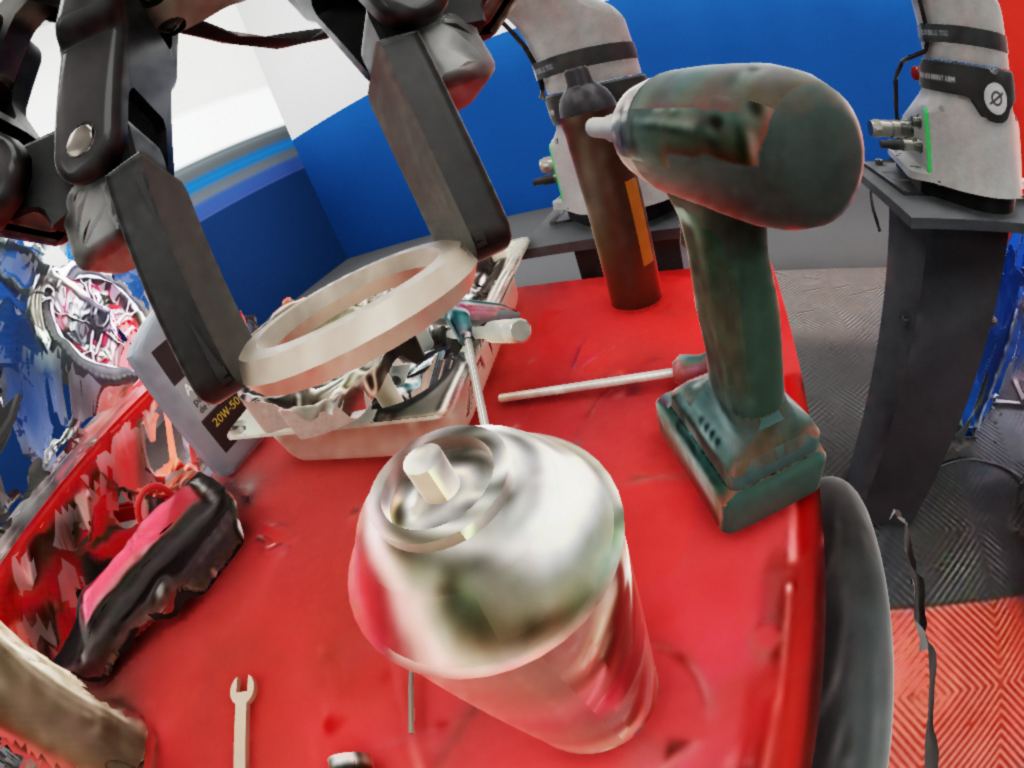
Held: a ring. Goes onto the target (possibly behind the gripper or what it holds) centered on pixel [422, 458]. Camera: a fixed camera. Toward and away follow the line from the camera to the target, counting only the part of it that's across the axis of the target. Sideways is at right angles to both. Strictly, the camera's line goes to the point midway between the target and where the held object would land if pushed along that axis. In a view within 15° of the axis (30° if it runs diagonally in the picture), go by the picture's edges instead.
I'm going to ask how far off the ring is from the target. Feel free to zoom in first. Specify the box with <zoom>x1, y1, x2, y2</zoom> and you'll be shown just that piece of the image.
<zoom>180, 230, 570, 620</zoom>
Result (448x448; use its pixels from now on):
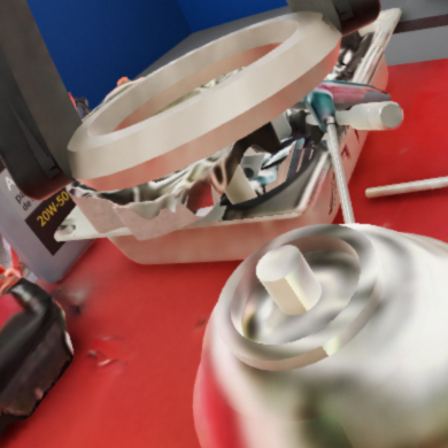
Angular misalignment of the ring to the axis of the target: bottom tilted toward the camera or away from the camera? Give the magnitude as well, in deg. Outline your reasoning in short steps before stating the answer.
Bottom at [207, 107]
10 mm back along its center line: [175, 42]
If it were straight, that would be at [174, 43]
The difference has a component of 1.0 px away from the camera
At about 1.29 px/mm, that's 1.0 / 1.29 = 0.8 mm
Its top leans asin(0.8 / 10) = 5° that way, so its bottom points toward the camera
=> toward, 5°
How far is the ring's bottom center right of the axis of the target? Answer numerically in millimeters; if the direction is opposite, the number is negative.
2.7
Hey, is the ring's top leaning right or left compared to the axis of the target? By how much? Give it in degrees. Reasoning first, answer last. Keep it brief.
Bottom at [207, 107]
10 mm back along its center line: [175, 42]
If it were straight, that would be at [174, 43]
The difference has a component of 2.4 px right
At about 7.65 px/mm, that's 2.4 / 7.65 = 0.3 mm
Its top leans asin(0.3 / 10) = 2° that way, so its bottom points left
=> right, 2°
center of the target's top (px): [278, 262]
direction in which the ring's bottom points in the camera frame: [0.33, 0.81, 0.48]
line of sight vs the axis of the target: 53°
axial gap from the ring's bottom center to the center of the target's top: 27.6 mm
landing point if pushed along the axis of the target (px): [289, 250]
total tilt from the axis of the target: 5°
